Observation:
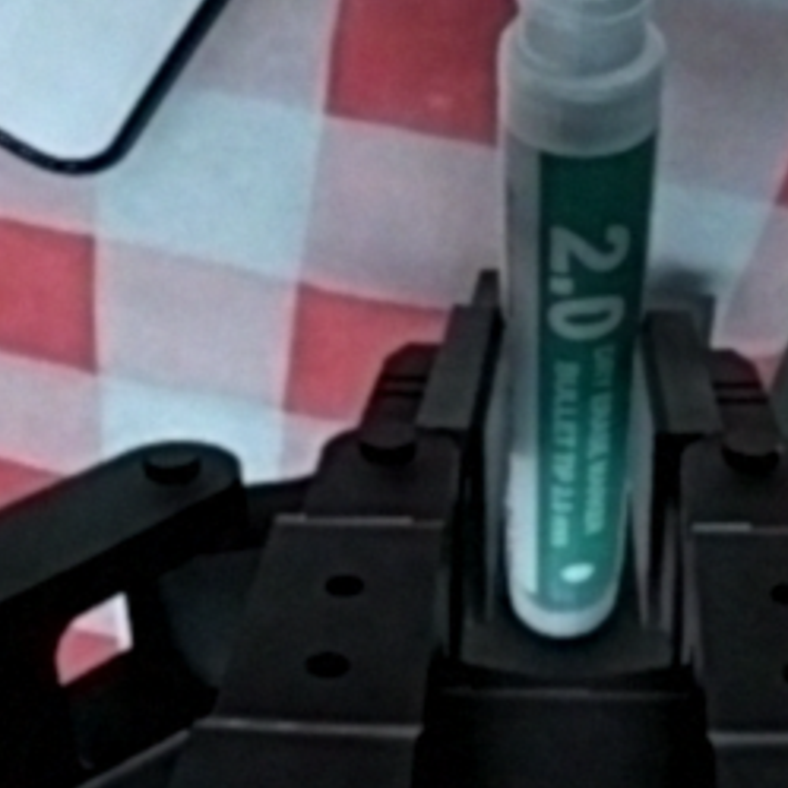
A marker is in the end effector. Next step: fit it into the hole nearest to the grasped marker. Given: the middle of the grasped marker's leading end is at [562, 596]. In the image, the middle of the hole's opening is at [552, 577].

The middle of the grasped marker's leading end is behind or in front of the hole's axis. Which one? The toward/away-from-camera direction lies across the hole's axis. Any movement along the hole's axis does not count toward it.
in front
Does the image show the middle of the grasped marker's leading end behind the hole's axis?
no
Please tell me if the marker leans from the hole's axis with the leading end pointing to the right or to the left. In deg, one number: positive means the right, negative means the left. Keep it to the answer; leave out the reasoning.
0
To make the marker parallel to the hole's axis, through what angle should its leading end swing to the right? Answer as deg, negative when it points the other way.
0
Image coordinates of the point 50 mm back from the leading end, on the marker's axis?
[570, 379]
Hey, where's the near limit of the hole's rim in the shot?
[550, 625]
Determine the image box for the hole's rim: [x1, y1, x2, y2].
[496, 532, 608, 625]
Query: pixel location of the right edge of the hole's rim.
[608, 579]
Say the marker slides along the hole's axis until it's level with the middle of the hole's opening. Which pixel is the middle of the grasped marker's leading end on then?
[562, 604]
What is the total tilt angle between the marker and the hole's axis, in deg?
0°
